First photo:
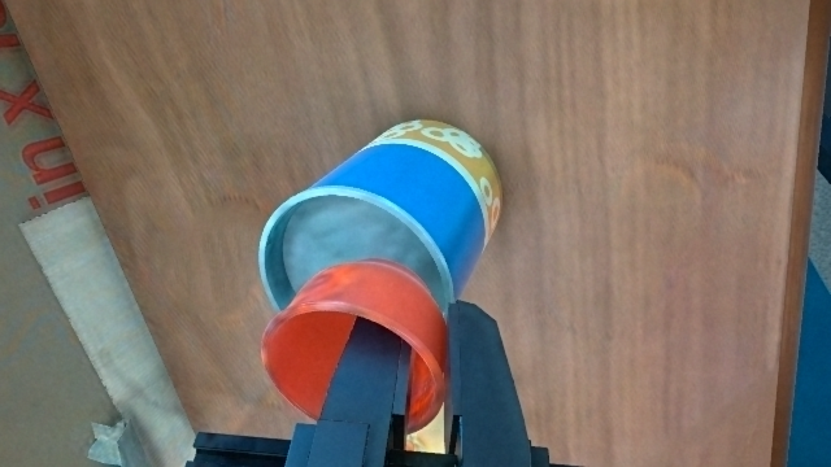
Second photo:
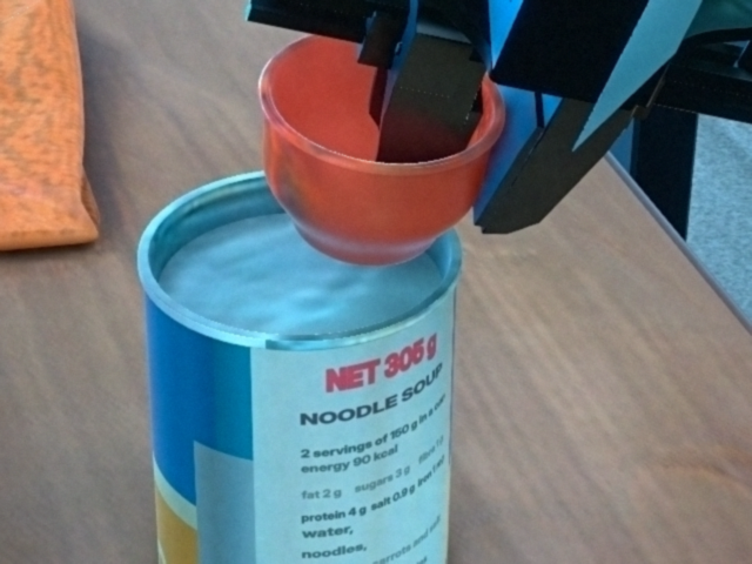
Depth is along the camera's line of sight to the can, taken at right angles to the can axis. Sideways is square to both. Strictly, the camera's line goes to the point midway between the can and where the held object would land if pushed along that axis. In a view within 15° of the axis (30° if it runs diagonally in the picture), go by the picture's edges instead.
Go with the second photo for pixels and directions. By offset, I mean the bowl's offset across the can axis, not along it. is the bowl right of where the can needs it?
yes
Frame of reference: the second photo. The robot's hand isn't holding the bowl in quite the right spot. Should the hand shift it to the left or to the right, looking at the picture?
It should shift it to the left.
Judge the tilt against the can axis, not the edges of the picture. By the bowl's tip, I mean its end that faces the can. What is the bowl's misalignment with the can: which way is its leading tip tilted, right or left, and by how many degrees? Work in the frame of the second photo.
Left, 6 degrees
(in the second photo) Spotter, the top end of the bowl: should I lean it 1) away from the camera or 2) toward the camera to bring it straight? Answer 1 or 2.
1
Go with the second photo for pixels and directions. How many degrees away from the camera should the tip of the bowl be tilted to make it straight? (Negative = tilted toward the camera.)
-7°
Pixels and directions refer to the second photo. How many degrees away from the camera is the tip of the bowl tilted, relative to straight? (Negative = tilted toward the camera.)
7°
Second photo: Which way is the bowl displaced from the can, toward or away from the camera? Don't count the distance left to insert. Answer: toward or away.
away
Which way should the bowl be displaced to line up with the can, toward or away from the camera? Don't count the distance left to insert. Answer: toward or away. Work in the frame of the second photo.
toward
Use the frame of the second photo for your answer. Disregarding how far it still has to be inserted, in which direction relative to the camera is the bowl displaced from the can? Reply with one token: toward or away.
away
